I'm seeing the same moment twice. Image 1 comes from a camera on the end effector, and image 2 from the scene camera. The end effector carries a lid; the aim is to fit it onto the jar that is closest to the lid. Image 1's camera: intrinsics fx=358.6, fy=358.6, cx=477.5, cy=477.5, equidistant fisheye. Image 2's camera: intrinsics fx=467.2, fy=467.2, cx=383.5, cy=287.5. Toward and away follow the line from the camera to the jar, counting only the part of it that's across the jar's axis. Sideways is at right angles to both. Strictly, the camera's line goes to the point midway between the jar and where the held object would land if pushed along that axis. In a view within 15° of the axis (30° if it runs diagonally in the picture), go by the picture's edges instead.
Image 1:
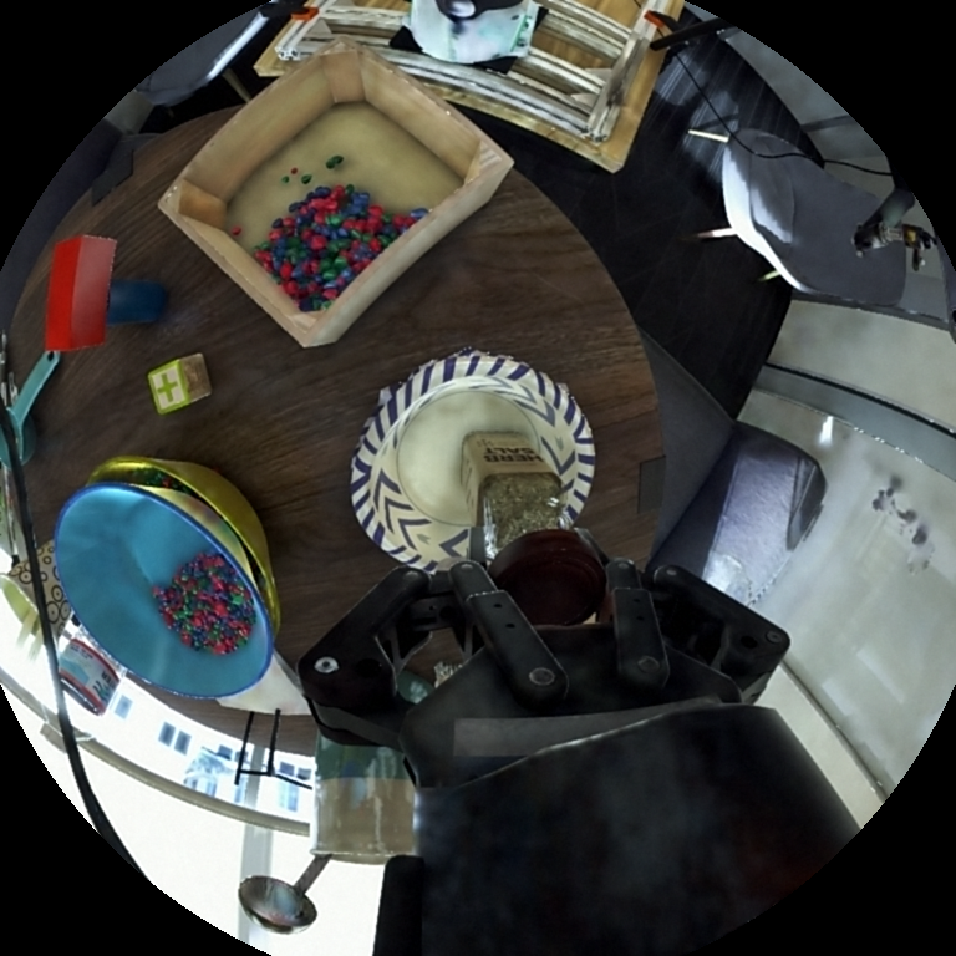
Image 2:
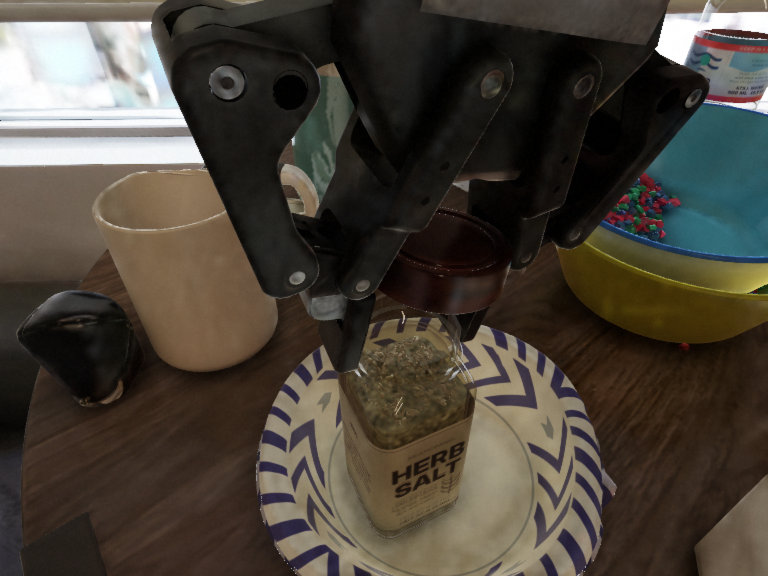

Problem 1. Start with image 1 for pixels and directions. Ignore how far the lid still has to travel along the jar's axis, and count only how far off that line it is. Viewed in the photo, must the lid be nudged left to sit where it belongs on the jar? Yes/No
No
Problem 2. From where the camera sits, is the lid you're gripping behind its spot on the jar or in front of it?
In front
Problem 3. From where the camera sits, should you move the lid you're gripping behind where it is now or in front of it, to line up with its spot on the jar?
Behind
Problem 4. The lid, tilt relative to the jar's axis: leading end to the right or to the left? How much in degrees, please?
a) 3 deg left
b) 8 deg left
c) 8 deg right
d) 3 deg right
c
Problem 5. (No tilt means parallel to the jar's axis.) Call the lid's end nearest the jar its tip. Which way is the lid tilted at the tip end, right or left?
Right
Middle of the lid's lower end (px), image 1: (543, 575)
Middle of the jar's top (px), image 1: (537, 548)
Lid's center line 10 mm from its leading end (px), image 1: (548, 594)
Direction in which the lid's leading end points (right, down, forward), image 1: [-0.02, -0.42, 0.91]
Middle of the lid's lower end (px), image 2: (432, 271)
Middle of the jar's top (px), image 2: (406, 325)
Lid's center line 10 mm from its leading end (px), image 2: (439, 243)
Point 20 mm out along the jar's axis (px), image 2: (408, 279)
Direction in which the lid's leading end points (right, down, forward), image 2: [-0.12, 0.82, 0.56]
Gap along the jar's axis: 24.3 mm
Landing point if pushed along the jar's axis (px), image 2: (428, 329)
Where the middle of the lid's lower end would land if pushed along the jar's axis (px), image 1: (525, 540)
